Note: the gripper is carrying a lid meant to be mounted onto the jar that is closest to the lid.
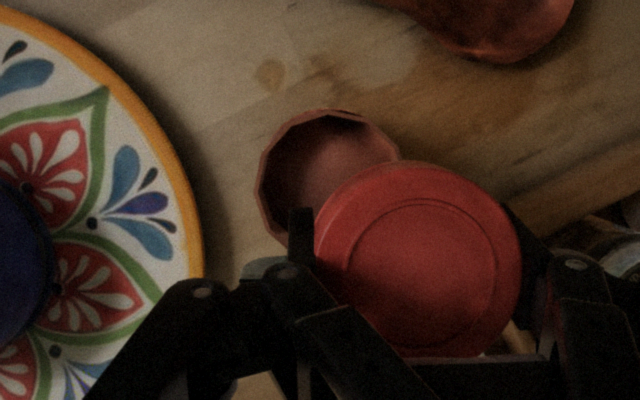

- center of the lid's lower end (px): (404, 257)
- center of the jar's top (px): (331, 189)
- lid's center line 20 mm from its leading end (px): (419, 275)
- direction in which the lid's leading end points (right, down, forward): [-0.04, -0.12, 0.99]
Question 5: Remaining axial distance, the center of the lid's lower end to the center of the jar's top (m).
Hard to tell from nearly end-on: about 0.0140 to 0.0320 m. A look from the side would settle it.
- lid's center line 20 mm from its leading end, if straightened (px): (418, 277)
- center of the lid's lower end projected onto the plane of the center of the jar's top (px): (393, 242)
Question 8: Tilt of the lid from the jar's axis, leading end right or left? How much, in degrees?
left, 1°
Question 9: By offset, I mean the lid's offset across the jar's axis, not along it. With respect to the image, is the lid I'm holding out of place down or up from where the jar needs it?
down
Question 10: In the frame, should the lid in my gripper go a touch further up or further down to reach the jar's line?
up
